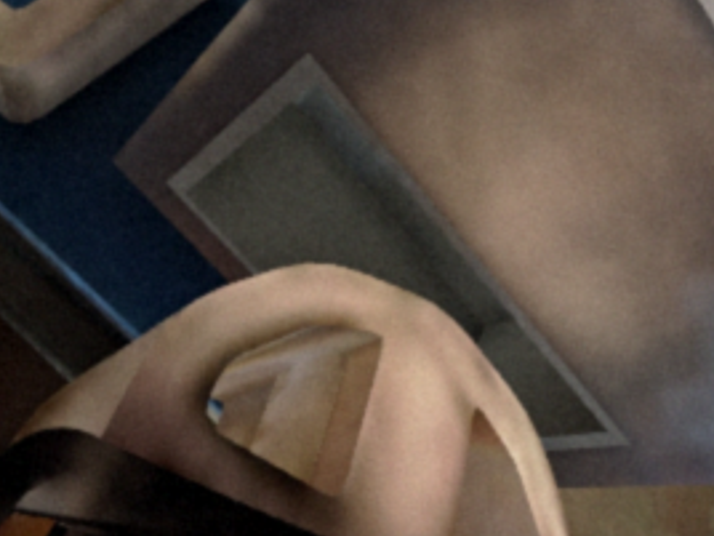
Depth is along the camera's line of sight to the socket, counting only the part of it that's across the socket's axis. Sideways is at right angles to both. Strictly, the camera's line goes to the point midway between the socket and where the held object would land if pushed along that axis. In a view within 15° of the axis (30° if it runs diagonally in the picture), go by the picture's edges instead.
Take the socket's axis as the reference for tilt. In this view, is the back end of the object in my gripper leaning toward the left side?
No
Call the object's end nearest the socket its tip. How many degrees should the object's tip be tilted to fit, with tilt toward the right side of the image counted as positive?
14°
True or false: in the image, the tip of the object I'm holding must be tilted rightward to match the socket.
True
